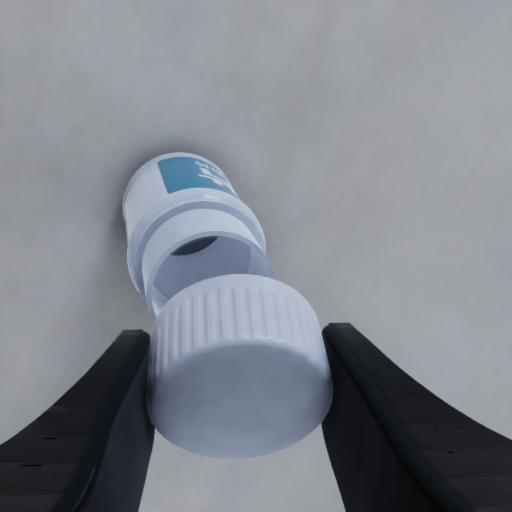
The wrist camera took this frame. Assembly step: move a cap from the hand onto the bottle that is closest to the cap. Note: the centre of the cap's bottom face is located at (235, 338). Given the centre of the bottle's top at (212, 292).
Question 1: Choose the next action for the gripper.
Tilt the cap's back end 12 degrees right and 11 degrees to the near side, pivoting on its leading end. Shift the cap 1 mm left and 4 mm to the near side. Then slide it straight on.

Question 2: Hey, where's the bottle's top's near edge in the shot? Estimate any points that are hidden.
(189, 235)

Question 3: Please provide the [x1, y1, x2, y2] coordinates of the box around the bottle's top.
[146, 231, 275, 348]

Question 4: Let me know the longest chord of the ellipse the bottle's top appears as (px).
132 px

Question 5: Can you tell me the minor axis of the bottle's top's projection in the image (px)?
115 px

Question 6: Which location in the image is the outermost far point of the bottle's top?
(232, 343)

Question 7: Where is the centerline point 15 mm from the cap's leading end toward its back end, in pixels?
(240, 394)

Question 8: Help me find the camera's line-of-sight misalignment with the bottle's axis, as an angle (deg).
28 degrees

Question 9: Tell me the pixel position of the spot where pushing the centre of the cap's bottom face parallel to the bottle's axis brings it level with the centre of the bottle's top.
(221, 302)

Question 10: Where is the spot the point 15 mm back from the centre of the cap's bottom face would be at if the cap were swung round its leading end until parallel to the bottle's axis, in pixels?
(251, 378)
